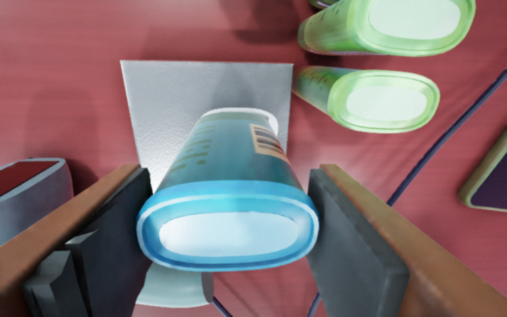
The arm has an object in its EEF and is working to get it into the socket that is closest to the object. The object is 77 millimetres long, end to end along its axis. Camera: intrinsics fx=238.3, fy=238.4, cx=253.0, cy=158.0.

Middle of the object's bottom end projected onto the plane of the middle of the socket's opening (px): (233,123)
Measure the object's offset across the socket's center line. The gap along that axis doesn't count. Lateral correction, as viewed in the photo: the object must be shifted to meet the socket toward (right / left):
Right
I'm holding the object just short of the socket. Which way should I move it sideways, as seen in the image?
Right.
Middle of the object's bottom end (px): (233,132)
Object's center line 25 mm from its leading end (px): (232,149)
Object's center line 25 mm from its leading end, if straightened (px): (232,150)
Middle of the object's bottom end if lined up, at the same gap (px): (238,138)
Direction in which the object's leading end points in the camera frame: [-0.07, -0.39, 0.92]
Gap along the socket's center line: 16.7 mm
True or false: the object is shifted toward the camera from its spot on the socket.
True
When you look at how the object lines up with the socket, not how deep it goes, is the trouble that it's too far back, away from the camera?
No
